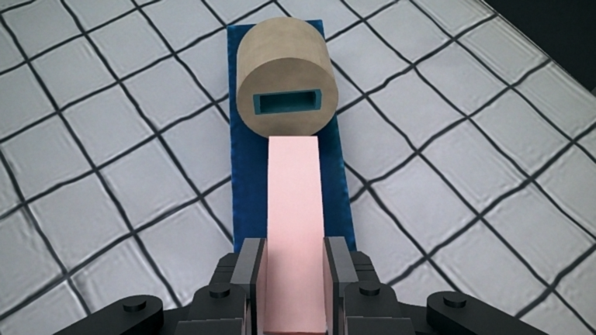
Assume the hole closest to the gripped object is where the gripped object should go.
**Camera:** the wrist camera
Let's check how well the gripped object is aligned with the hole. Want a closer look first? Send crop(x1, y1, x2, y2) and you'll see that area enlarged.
crop(170, 50, 430, 310)
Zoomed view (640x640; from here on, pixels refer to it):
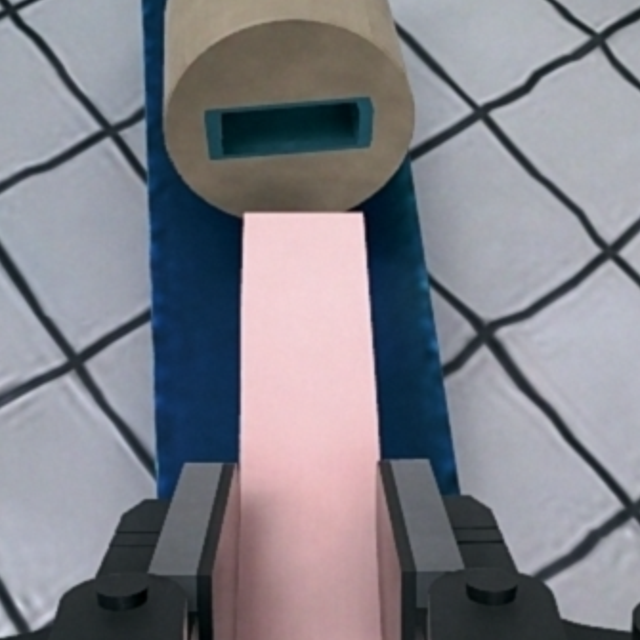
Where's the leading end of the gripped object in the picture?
[304, 217]
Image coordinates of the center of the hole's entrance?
[290, 129]
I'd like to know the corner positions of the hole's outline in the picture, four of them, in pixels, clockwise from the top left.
[217, 112], [359, 101], [360, 144], [222, 155]
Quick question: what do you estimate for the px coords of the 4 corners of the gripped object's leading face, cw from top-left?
[244, 212], [363, 210], [363, 223], [245, 225]
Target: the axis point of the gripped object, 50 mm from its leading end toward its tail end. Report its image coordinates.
[307, 519]
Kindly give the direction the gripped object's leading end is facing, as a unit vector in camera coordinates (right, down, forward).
[-0.01, -0.86, 0.51]
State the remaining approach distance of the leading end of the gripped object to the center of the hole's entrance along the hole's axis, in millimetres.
21.3 mm
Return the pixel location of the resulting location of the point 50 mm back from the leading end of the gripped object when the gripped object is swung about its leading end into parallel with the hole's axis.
[334, 465]
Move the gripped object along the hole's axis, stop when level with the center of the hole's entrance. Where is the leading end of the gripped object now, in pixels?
[294, 139]
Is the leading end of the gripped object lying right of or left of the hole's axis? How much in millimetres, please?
Right, 0.5 mm
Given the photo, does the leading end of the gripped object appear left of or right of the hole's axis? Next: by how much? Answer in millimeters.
Right, 0.5 mm
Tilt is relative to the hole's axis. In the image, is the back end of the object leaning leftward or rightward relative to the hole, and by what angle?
Leftward, 5.3°
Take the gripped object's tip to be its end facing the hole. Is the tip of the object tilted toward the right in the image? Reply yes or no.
yes
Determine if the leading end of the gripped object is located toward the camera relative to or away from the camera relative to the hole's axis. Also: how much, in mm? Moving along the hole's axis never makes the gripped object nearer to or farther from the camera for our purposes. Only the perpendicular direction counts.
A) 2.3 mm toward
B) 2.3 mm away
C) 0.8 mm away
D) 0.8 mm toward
B
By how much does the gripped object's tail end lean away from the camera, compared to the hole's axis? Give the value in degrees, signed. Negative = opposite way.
16.2
